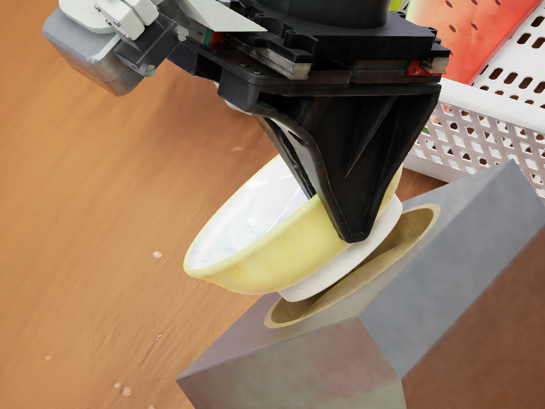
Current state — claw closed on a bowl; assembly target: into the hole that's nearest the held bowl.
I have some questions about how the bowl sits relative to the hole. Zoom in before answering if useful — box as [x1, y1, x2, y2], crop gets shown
[190, 119, 480, 409]
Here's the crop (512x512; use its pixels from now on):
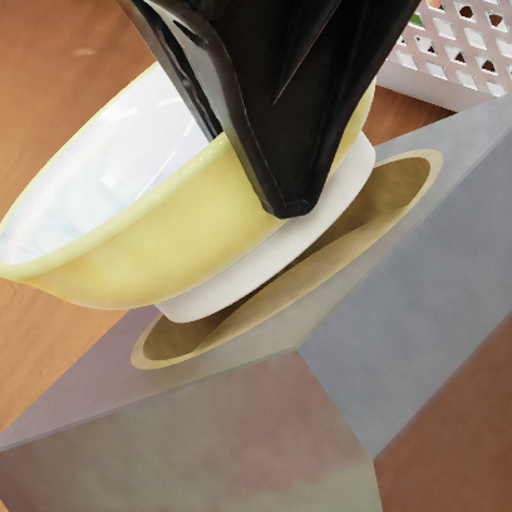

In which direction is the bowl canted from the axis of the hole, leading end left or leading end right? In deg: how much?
Right, 6°

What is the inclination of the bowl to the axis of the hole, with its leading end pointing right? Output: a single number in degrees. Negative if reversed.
6

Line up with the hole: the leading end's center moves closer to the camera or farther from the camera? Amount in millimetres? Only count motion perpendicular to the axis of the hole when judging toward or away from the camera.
Farther, 4 mm

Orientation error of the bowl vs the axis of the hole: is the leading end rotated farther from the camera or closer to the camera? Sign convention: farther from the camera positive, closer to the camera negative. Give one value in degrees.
3

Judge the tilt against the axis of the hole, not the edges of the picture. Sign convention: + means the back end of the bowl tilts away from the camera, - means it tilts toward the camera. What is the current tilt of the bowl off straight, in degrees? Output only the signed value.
-3
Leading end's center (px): (271, 234)
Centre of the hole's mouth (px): (285, 257)
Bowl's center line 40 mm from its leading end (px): (173, 117)
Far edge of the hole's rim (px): (265, 228)
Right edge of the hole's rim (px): (428, 160)
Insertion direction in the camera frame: [0.56, 0.81, 0.17]
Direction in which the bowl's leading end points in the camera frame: [0.63, 0.75, 0.21]
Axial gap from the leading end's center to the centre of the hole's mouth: 8 mm
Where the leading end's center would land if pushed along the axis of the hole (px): (289, 259)
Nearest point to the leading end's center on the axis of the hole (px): (268, 232)
